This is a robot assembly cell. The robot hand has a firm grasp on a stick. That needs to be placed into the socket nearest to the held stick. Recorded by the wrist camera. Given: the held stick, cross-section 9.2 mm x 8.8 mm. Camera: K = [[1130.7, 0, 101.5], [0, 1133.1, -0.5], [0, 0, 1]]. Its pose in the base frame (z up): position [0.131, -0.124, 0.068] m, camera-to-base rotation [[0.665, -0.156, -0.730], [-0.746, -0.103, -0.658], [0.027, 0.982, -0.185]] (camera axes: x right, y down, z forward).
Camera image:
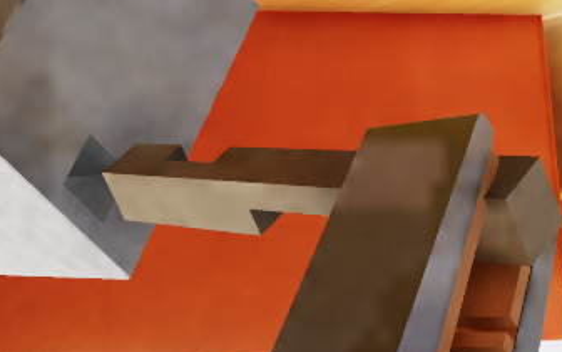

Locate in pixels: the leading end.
(130, 181)
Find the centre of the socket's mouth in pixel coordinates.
(96, 178)
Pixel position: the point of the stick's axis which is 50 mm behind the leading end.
(374, 199)
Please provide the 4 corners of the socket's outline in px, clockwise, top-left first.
(90, 133), (129, 172), (103, 223), (62, 184)
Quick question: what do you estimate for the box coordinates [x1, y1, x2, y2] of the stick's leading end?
[101, 143, 158, 219]
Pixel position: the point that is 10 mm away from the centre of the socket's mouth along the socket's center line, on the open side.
(136, 176)
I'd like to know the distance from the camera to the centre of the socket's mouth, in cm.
19.7 cm
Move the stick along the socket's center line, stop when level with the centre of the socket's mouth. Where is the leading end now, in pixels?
(96, 183)
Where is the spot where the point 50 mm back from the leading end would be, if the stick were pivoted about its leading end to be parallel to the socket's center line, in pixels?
(386, 166)
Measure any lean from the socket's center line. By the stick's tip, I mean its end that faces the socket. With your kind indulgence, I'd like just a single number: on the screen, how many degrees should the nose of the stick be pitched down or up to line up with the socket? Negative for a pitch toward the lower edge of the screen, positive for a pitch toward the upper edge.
-5°
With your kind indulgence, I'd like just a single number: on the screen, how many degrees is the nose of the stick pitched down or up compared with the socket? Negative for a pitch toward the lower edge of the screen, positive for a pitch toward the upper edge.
+5°
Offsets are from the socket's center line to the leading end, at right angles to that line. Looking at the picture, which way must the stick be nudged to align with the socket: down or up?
Up
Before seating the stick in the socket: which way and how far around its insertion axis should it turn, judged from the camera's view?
counterclockwise 20°
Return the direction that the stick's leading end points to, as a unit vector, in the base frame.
[-0.99, -0.05, -0.08]
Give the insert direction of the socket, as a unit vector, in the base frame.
[-1.00, 0.00, 0.00]
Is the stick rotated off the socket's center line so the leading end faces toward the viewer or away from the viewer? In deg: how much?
Away, 3°
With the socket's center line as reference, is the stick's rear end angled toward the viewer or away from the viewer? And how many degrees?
Toward, 3°
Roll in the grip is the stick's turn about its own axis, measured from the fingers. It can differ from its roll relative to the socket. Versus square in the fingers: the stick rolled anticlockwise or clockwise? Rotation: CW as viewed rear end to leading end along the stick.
Clockwise
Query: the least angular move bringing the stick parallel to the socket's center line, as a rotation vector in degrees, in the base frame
[0, 5, -3]
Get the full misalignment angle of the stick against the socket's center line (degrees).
6°
